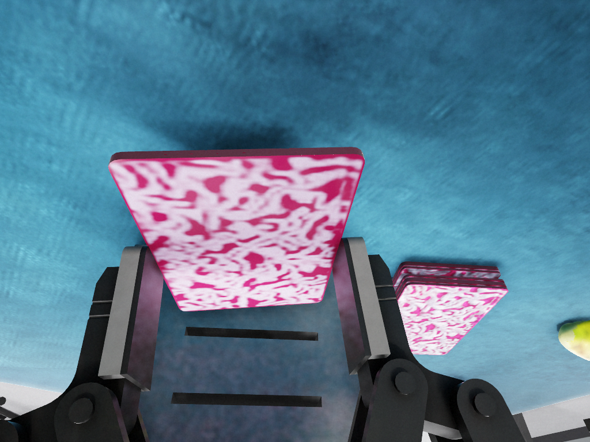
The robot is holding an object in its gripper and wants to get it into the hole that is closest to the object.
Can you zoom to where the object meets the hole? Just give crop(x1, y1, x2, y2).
crop(60, 80, 400, 420)
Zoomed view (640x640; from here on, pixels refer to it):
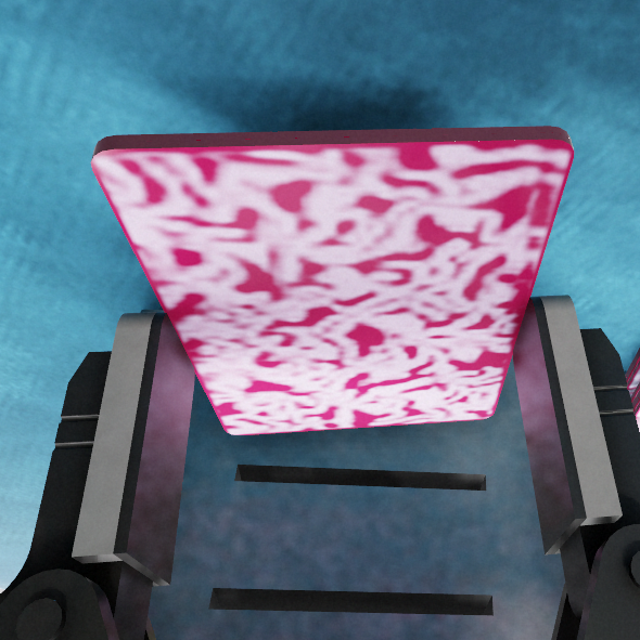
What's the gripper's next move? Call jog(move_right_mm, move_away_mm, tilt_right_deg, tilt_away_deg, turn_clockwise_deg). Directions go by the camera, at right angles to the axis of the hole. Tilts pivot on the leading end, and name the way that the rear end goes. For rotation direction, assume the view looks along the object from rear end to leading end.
jog(0.8, -2.9, 3, 8, 5)
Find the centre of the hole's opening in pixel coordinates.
[363, 477]
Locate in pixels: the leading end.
[362, 422]
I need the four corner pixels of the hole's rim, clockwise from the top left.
[237, 464], [485, 474], [486, 490], [234, 480]
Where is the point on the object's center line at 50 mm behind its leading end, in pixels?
[353, 305]
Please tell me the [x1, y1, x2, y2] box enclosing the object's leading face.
[230, 409, 489, 436]
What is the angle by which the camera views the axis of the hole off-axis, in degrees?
26°
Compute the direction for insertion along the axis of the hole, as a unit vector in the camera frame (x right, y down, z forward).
[-0.11, 0.67, 0.73]
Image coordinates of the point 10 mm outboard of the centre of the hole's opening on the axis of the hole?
[364, 458]
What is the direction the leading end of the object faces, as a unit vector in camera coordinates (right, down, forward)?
[-0.06, 0.57, 0.82]
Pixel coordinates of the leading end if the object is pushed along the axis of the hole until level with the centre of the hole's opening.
[360, 466]
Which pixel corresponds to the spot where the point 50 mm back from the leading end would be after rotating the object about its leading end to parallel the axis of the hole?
[370, 274]
